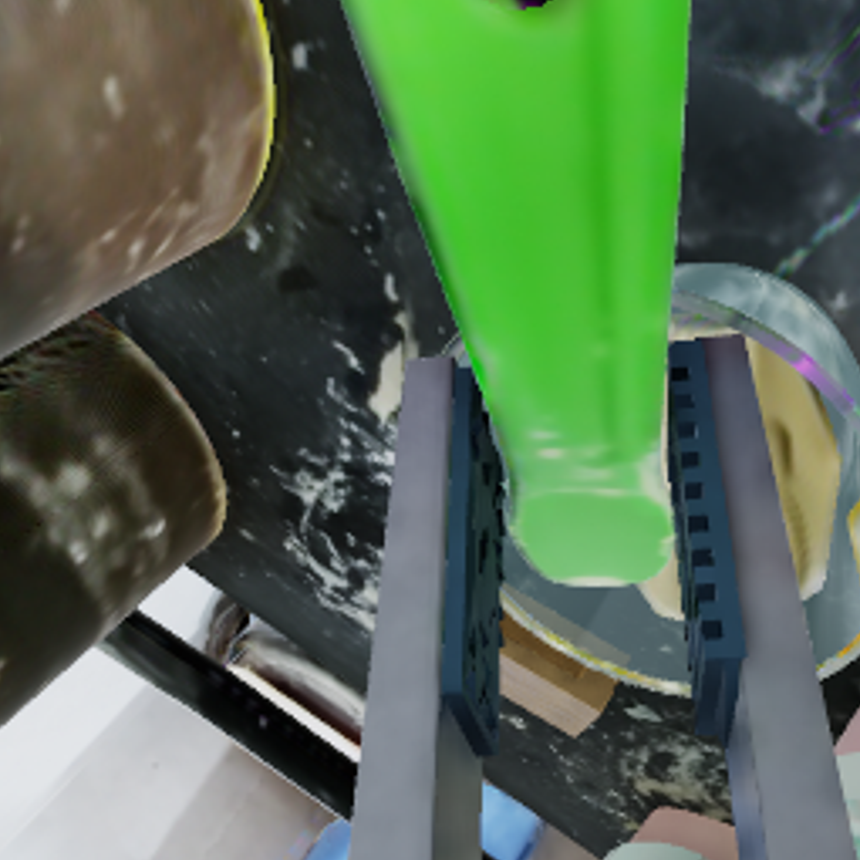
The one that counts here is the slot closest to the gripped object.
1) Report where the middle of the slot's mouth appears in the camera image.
x=533, y=635
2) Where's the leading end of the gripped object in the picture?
x=599, y=579
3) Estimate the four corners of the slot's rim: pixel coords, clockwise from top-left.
x=487, y=591, x=595, y=654, x=580, y=680, x=471, y=616
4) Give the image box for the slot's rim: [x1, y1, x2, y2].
[471, 591, 595, 680]
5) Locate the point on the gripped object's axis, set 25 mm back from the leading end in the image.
x=594, y=546
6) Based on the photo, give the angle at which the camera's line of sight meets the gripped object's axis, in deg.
14
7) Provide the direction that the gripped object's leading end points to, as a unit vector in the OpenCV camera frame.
[0.03, 0.27, 0.96]
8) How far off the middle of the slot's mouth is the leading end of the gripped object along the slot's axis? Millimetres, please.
Hard to tell from nearly end-on: probably 38 to 62 mm. A look from the side would settle it.
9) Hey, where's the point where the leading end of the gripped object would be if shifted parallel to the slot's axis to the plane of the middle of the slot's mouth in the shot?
x=574, y=631
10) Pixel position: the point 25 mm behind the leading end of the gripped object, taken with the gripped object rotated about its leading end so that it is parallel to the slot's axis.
x=618, y=542
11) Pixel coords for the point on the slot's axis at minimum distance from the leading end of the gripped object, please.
x=548, y=583
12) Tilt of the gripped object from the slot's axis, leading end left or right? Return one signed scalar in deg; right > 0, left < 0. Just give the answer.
10
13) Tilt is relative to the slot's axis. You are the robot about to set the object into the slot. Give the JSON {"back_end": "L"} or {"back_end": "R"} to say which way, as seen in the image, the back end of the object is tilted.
{"back_end": "L"}
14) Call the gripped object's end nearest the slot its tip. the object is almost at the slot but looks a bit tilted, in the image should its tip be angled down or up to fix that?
its tip should be angled down.
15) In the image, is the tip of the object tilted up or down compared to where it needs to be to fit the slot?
up
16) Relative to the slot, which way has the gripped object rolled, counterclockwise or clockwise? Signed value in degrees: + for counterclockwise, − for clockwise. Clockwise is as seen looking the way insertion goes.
30
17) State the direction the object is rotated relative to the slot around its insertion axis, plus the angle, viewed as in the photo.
counterclockwise, 30°
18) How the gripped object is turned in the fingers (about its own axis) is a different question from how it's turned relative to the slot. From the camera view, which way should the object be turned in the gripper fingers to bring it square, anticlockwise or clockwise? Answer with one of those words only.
anticlockwise
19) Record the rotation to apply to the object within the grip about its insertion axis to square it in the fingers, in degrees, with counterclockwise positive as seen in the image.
+3°
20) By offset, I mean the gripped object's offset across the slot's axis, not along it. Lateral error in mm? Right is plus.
10.8 mm
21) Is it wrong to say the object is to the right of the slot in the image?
No
